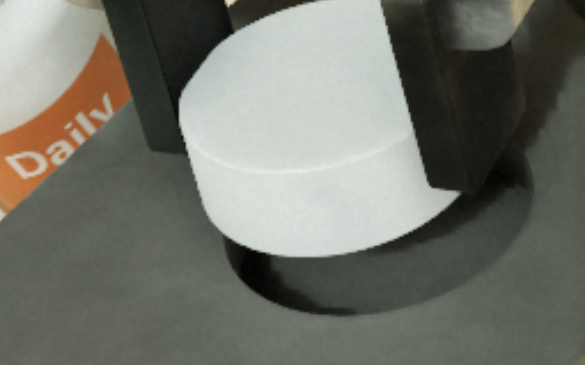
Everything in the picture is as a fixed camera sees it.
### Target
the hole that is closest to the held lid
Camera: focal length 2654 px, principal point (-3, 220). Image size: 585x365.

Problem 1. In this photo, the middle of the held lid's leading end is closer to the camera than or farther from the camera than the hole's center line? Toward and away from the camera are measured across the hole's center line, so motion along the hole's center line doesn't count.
farther
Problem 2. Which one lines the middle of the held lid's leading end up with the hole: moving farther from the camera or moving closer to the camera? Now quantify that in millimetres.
closer, 10.4 mm
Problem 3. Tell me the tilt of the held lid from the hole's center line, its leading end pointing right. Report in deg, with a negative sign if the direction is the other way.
-0.4
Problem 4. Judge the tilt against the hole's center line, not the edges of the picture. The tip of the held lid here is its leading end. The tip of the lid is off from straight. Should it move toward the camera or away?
away
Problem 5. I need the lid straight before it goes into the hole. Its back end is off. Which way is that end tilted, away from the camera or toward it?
Away from the camera.
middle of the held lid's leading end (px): (340, 165)
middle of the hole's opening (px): (376, 207)
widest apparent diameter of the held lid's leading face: 286 px
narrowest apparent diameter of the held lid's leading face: 168 px
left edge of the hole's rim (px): (224, 248)
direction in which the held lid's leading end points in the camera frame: [0.28, 0.76, 0.58]
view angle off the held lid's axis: 53.4°
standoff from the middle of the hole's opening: 1.6 mm
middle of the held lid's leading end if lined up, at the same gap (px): (374, 199)
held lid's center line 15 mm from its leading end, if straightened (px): (319, 90)
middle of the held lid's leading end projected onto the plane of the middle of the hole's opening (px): (342, 173)
